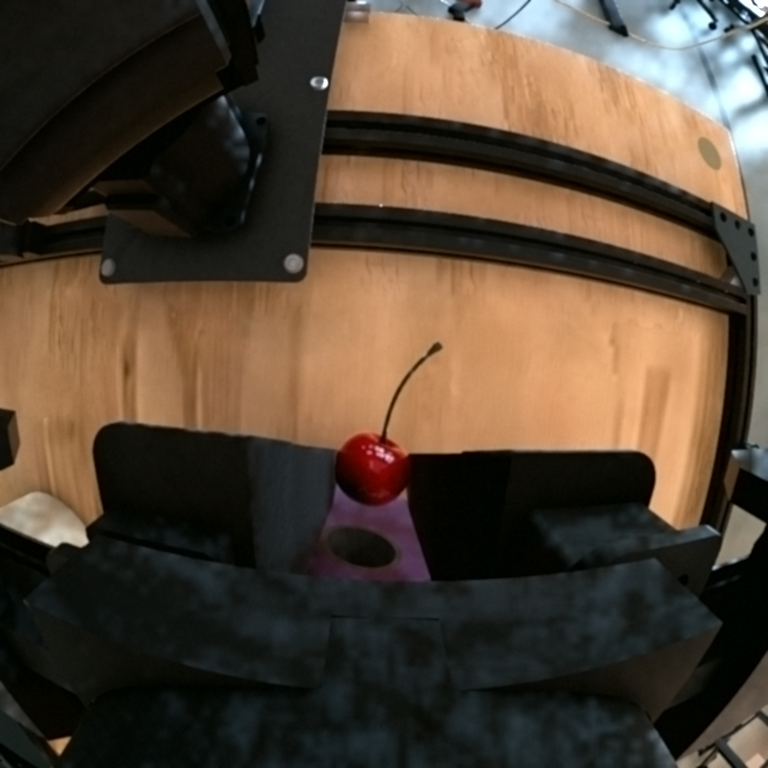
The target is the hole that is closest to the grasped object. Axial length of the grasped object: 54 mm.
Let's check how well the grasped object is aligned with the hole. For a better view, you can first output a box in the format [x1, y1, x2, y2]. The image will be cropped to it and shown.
[160, 280, 530, 650]
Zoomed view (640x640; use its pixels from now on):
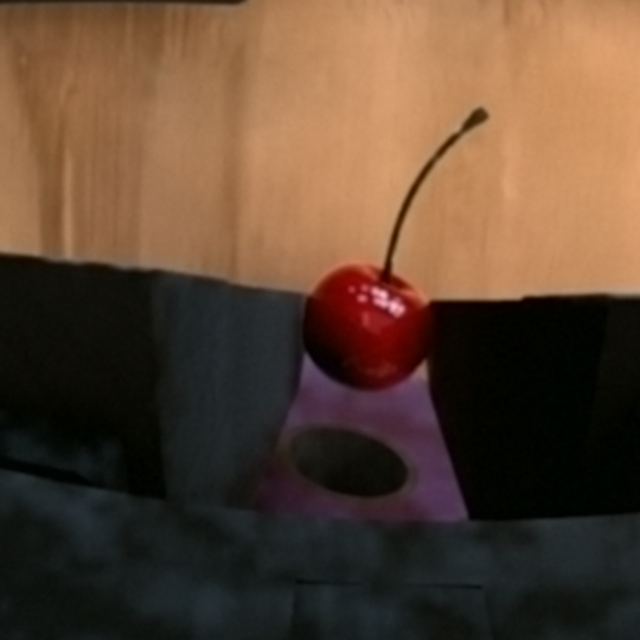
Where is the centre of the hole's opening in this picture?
[348, 460]
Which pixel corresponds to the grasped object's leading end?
[343, 376]
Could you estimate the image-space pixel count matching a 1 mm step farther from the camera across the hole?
2.4
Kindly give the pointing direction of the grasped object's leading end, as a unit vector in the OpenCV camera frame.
[-0.41, 0.91, 0.09]
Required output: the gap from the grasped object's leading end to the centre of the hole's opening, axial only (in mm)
18.4 mm
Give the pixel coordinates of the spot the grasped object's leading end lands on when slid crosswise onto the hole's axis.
[368, 376]
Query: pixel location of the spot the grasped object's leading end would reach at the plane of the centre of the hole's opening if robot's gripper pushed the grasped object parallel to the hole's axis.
[323, 462]
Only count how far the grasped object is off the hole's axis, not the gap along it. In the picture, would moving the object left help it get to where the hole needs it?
No
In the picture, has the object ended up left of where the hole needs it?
Yes
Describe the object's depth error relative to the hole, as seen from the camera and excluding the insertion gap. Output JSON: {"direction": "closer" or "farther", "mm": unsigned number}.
{"direction": "closer", "mm": 3.1}
